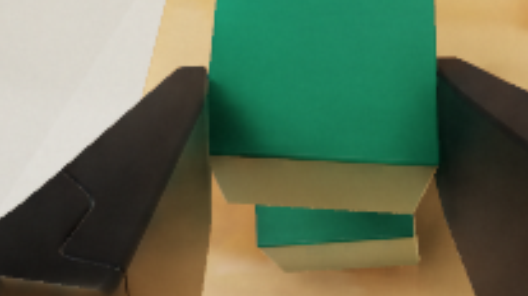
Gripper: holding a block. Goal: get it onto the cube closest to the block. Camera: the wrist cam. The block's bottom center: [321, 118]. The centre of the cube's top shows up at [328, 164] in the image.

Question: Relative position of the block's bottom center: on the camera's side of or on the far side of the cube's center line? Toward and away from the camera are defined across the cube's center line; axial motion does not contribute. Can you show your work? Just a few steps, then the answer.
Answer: Bottom at [321, 118], cube at [328, 164]
Gap along the axis ≈ 26.3 mm
Pushed straight on, it lands at [340, 164]
Its miss has a component of 5.0 px towards the camera
Scale that way ≈ 5.13 px/mm
Offset = 5.0 / 5.13 = 1.0 mm
=> Camera's side

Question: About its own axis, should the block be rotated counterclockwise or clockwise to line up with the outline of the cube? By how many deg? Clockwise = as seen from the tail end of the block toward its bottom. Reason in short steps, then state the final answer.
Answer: Across its bottom, its midline runs from [232, 114] to [413, 123]
Matched to the cube, that would run from [231, 123] to [413, 114]
So it's rolled about 6° clockwise
=> Counterclockwise, 6 degrees

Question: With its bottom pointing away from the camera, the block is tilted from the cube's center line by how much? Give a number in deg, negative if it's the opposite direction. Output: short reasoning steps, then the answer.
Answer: Bottom at [321, 118]
20 mm back along its center line: [321, 74]
If it were straight, that would be at [302, 71]
The difference has a component of 9.6 px towards the camera
At about 6.58 px/mm, that's 9.6 / 6.58 = 1.5 mm
Its tail end leans asin(1.5 / 20) = 4° that way, so its bottom points away from the camera
=> 4

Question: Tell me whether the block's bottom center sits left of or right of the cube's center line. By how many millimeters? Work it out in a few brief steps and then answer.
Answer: Bottom at [321, 118], cube at [328, 164]
Gap along the axis ≈ 26.3 mm
Pushed straight on, it lands at [340, 164]
Its miss has a component of 11.1 px right
Scale that way ≈ 5.26 px/mm
Offset = 11.1 / 5.26 = 2.1 mm
=> Right, 2.1 mm

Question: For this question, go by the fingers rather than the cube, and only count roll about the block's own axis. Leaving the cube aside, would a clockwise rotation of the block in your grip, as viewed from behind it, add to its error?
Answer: Yes

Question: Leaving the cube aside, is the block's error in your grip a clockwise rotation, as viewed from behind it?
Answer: Yes
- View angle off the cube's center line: 18 degrees
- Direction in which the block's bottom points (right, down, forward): [0.09, 0.43, 0.90]
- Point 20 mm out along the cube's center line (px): [313, 131]
